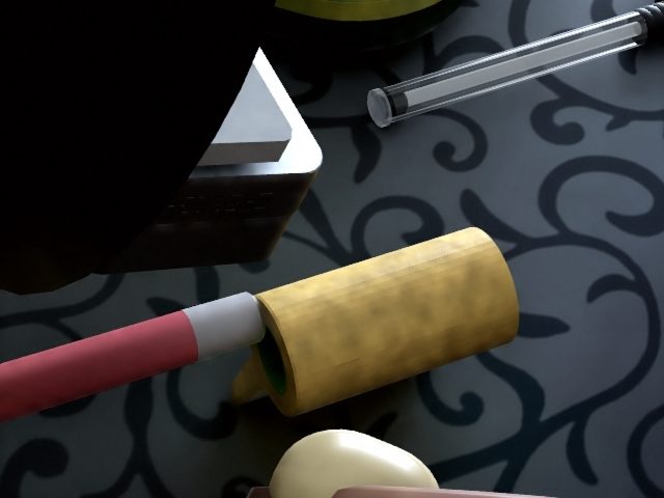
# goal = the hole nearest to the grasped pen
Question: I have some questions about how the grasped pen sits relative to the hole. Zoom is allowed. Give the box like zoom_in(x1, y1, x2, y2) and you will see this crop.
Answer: zoom_in(50, 208, 340, 498)
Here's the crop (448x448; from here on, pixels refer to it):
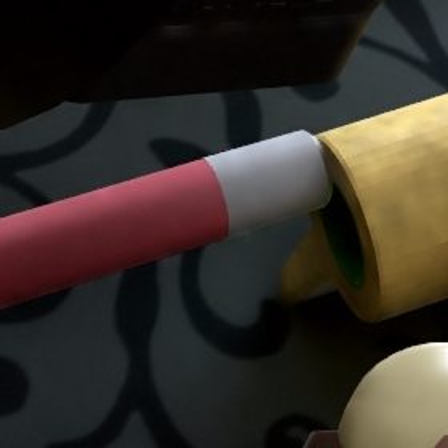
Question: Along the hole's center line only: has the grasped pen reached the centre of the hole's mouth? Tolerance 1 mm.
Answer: Yes
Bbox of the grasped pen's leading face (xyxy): [303, 128, 335, 204]
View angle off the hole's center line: 74°
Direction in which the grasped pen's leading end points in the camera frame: [0.90, -0.26, 0.35]
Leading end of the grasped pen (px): (319, 166)
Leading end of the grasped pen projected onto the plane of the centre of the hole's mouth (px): (321, 165)
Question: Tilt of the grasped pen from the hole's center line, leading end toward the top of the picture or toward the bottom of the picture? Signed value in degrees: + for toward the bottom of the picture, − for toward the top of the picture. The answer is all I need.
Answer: 1
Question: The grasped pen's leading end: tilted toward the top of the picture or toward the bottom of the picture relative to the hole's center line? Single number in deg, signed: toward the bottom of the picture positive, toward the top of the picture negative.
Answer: 1
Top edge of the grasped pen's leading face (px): (307, 128)
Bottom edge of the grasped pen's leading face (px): (331, 204)
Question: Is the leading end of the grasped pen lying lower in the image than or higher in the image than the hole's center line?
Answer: Higher
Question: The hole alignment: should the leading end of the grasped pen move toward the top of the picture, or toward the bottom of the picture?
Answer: Down
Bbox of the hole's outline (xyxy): [318, 177, 363, 283]
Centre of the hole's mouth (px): (340, 230)
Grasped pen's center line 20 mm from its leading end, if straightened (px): (185, 208)
